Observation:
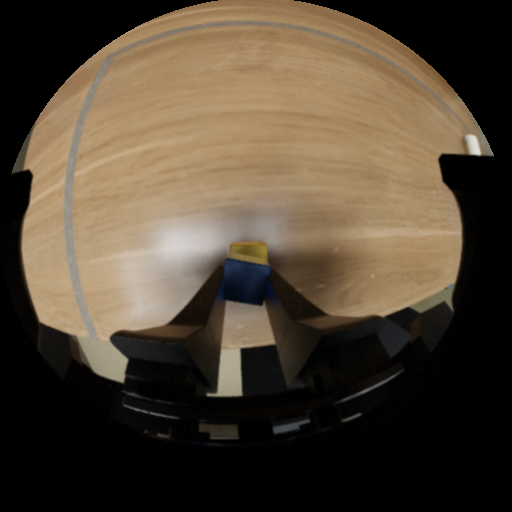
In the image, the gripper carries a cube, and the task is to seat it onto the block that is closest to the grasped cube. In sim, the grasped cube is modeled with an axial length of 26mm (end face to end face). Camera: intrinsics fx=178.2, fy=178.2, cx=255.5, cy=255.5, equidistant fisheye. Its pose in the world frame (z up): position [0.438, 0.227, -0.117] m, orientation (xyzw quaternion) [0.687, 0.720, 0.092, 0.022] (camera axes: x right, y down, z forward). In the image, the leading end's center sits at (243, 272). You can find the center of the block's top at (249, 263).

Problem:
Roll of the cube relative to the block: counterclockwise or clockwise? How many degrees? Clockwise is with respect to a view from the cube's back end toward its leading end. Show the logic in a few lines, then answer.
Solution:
Across its leading end, its midline runs from (225, 268) to (261, 275)
Matched to the block, that would run from (224, 273) to (261, 271)
So it's rolled about 13° clockwise
Final answer: 13° clockwise
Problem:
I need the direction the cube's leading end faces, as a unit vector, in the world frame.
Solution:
[0.02, -0.01, -1.00]
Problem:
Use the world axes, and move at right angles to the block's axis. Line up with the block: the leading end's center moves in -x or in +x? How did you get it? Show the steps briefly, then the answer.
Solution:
Move right ≈ 4.8 mm, along [-0.06, 1.00, 0.00]
Move down in the image ≈ -4.8 mm, along [1.00, 0.06, 0.00]
x: 4.8 × -0.06 + -4.8 × 1.0 = -5.1 mm
Final answer: -x
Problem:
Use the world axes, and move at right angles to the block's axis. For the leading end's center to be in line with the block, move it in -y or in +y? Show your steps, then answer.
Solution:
Move right ≈ 4.8 mm, along [-0.06, 1.00, 0.00]
Move down in the image ≈ -4.8 mm, along [1.00, 0.06, 0.00]
y: 4.8 × 1.0 + -4.8 × 0.06 = 4.5 mm
Final answer: +y
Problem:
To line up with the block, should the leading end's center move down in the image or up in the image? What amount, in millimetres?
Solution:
4.8 mm up
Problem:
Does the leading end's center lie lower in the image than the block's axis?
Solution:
Yes
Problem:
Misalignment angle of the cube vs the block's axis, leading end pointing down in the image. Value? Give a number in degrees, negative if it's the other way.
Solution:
1
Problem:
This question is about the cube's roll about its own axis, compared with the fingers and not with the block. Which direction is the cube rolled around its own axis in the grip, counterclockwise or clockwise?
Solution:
Clockwise
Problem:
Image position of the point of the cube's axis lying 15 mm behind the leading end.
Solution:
(244, 278)
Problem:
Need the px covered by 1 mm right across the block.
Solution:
1.4
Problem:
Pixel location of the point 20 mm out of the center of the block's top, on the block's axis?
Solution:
(251, 269)
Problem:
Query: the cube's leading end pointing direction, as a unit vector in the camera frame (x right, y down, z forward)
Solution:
[-0.10, -0.15, 0.98]
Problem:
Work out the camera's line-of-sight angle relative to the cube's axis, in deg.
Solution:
14
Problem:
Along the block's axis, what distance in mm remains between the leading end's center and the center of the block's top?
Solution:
Unclear when looking along the axis: about 0 to 11 mm. A side view would help.
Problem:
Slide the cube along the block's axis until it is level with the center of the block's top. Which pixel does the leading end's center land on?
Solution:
(243, 269)
